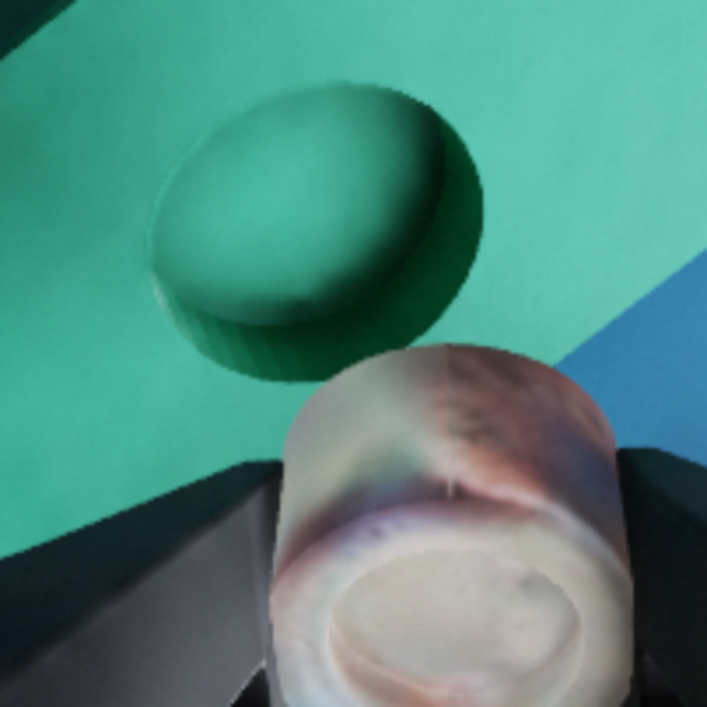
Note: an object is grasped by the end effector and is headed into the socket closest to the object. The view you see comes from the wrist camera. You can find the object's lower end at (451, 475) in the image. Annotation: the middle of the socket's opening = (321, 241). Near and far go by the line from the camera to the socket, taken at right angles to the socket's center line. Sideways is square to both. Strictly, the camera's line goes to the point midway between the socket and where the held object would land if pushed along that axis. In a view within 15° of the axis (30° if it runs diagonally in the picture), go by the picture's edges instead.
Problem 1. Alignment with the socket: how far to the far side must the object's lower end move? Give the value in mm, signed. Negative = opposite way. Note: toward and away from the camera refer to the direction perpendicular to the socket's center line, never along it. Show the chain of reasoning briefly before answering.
Leading end at (451, 475), socket at (321, 241)
Gap along the axis ≈ 30.4 mm
Pushed straight in, it lands at (318, 245)
Its miss has a component of 1.7 px to the far side
Scale that way ≈ 10.54 px/mm
Offset = 1.7 / 10.54 = 0.2 mm
Answer: -0.2
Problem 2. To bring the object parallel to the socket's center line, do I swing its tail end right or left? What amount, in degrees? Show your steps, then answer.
Leading end at (451, 475)
10 mm back along its center line: (452, 586)
If it were straight, that would be at (509, 576)
The difference has a component of 54.6 px left
At about 16.74 px/mm, that's 54.6 / 16.74 = 3.3 mm
Its tail end leans asin(3.3 / 10) = 19° that way, so its leading end points right
Answer: right, 19°
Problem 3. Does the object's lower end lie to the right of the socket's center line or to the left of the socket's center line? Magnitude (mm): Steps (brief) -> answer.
Leading end at (451, 475), socket at (321, 241)
Gap along the axis ≈ 30.4 mm
Pushed straight in, it lands at (318, 245)
Its miss has a component of 4.3 px left
Scale that way ≈ 12.62 px/mm
Offset = 4.3 / 12.62 = 0.3 mm
Answer: left, 0.3 mm
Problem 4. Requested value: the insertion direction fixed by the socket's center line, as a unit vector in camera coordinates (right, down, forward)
[-0.39, -0.56, 0.73]
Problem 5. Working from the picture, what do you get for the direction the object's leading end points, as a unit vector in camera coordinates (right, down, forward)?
[-0.05, -0.61, 0.79]
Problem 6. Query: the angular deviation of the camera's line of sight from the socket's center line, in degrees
34°
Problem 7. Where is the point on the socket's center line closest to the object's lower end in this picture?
(455, 471)
